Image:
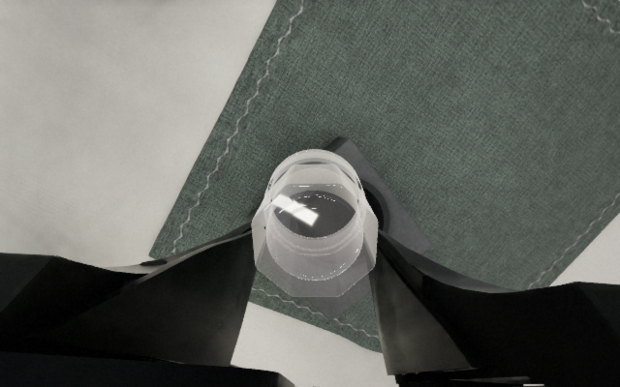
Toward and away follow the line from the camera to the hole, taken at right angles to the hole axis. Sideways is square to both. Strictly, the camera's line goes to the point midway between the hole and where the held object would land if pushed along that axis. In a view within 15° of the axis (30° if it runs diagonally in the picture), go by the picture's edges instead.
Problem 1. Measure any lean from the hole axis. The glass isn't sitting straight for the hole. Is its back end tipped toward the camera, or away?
Toward
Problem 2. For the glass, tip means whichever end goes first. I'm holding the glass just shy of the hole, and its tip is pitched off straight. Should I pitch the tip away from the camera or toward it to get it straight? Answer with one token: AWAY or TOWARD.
TOWARD
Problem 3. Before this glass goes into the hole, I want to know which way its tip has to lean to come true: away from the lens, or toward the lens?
Toward the lens
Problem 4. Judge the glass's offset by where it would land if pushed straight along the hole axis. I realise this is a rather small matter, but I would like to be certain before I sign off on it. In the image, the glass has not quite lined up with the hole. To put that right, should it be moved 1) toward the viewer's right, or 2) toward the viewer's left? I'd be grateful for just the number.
1
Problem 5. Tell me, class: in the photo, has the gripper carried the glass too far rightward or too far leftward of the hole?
It has carried it too far leftward.
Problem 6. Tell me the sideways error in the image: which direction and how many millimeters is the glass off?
Left, 11 mm
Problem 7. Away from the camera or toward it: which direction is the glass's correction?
Away from the camera.
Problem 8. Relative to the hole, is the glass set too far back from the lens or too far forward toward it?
Too far forward toward the lens, 38 mm.
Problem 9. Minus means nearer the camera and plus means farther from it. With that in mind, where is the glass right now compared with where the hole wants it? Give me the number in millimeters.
-38 mm
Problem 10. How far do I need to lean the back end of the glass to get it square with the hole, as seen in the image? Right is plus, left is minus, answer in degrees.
4.7°
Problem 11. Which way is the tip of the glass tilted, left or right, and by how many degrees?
Right, 4.7 degrees
